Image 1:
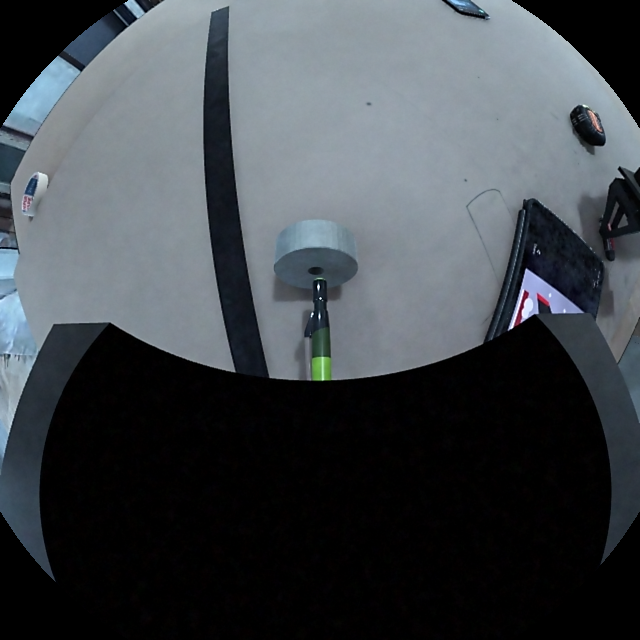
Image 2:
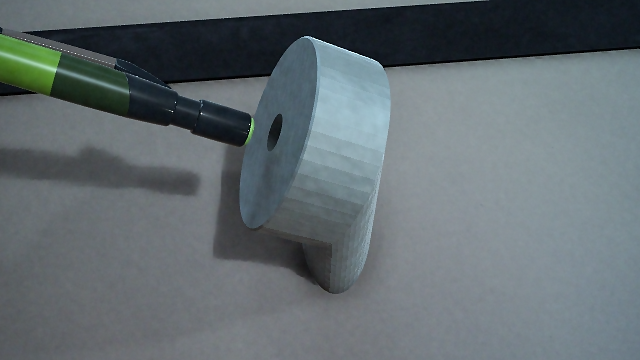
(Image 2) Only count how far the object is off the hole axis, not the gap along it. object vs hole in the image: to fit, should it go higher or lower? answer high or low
high
